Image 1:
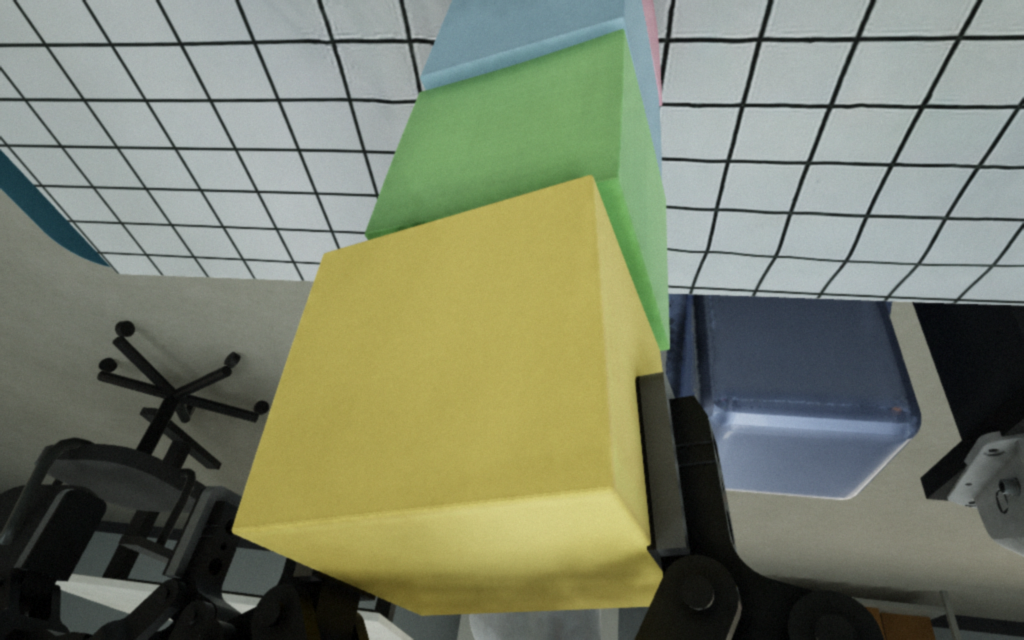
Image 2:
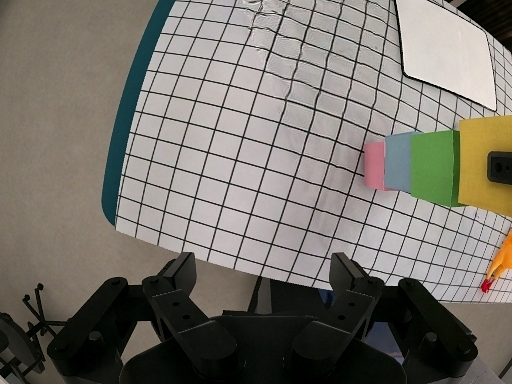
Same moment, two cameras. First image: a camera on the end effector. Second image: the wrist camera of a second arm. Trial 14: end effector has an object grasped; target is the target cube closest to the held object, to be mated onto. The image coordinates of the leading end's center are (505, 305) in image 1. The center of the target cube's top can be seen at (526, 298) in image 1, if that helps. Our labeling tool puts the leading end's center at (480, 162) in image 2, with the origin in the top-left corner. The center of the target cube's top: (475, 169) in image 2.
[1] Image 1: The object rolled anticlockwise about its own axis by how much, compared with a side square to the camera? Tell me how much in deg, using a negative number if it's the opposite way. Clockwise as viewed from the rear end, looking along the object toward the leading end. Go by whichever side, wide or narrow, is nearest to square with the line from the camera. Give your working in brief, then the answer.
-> Across its leading end, its midline runs from (395, 330) to (632, 275)
Square to the camera, that would run from (377, 296) to (633, 313)
So it's rolled about 26° anticlockwise
Answer: 26
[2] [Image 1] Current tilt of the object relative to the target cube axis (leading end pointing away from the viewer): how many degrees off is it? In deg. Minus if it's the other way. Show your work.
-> If it were straight, the object would be seen about 52° from end-on
It's seen about 51° from end-on
Its rear end leans 52 - 51 = 1° toward the viewer, so its leading end points away from the viewer
Answer: 1
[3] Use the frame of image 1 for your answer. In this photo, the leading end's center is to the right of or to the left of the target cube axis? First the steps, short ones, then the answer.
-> Leading end at (505, 305), target cube at (526, 298)
Gap along the axis ≈ 7.8 mm
Pushed straight on, it lands at (509, 284)
Its miss has a component of 19.1 px to the left
Scale that way ≈ 3.44 px/mm
Offset = 19.1 / 3.44 = 5.6 mm
Answer: Left
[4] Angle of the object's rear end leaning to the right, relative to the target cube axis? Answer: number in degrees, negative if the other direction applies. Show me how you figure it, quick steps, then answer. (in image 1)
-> Leading end at (505, 305)
50 mm back along its center line: (494, 475)
If it were straight, that would be at (475, 475)
The difference has a component of 18.5 px to the right
At about 4.39 px/mm, that's 18.5 / 4.39 = 4.2 mm
Its rear end leans asin(4.2 / 50) = 5° that way, so its leading end points to the left
Answer: 5
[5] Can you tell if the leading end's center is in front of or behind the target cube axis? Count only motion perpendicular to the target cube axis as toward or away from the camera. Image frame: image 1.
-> In front
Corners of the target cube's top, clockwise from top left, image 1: (358, 236), (619, 179), (672, 352), (467, 373)
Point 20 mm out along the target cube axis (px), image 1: (517, 354)
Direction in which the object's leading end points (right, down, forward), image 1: [0.04, -0.79, 0.61]
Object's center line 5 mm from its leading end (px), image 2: (484, 162)
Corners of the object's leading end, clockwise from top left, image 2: (458, 119), (496, 128), (494, 198), (457, 202)
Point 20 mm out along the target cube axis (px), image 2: (490, 171)
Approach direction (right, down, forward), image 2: [0.03, -0.13, 0.99]
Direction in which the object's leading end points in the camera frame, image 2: [-0.06, -0.15, 0.99]
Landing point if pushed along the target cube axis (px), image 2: (474, 162)
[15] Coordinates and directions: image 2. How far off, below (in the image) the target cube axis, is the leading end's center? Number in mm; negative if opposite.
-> -7.2
